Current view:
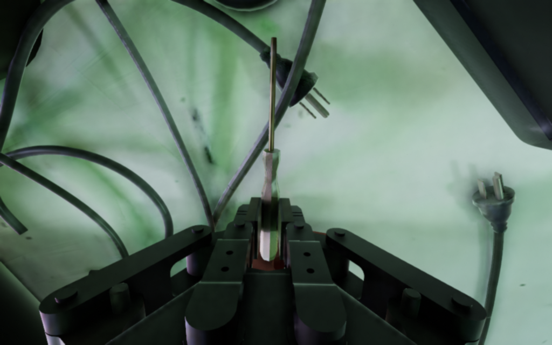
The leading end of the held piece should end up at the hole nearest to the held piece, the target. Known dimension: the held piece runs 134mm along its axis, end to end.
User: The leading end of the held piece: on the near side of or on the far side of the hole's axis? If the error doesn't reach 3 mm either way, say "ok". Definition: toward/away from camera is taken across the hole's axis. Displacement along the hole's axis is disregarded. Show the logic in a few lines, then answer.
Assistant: Leading end at (268, 255), hole at (281, 263)
Gap along the axis ≈ 3.0 mm
Pushed straight in, it lands at (268, 259)
Its miss has a component of 4.4 px to the far side
Scale that way ≈ 1.05 px/mm
Offset = 4.4 / 1.05 = 4.2 mm
Answer: far side
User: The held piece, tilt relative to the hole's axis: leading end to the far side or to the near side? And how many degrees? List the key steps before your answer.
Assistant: Leading end at (268, 255)
50 mm back along its center line: (269, 190)
If it were straight, that would be at (267, 191)
The difference has a component of 1.3 px to the far side
At about 0.75 px/mm, that's 1.3 / 0.75 = 1.7 mm
Its rear end leans asin(1.7 / 50) = 2° that way, so its leading end points to the near side
Answer: 2 degrees to the near side
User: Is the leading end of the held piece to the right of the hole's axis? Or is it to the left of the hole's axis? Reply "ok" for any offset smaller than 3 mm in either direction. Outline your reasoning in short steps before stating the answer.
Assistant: Leading end at (268, 255), hole at (281, 263)
Gap along the axis ≈ 3.0 mm
Pushed straight in, it lands at (268, 259)
Its miss has a component of 12.6 px left
Scale that way ≈ 1.45 px/mm
Offset = 12.6 / 1.45 = 8.7 mm
Answer: left
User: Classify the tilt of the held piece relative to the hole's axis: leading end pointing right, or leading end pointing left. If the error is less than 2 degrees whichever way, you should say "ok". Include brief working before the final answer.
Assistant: Leading end at (268, 255)
50 mm back along its center line: (269, 190)
If it were straight, that would be at (267, 191)
The difference has a component of 2.1 px right
At about 1.62 px/mm, that's 2.1 / 1.62 = 1.3 mm
Its rear end leans asin(1.3 / 50) = 1° that way, so its leading end points left
Answer: ok
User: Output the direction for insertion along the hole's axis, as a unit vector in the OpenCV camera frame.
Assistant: [0.00, 0.92, 0.39]
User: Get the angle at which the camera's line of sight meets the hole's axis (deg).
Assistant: 46
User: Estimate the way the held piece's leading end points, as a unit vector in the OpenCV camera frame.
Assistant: [-0.03, 0.93, 0.36]
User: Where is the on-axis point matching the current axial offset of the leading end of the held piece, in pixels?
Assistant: (281, 260)
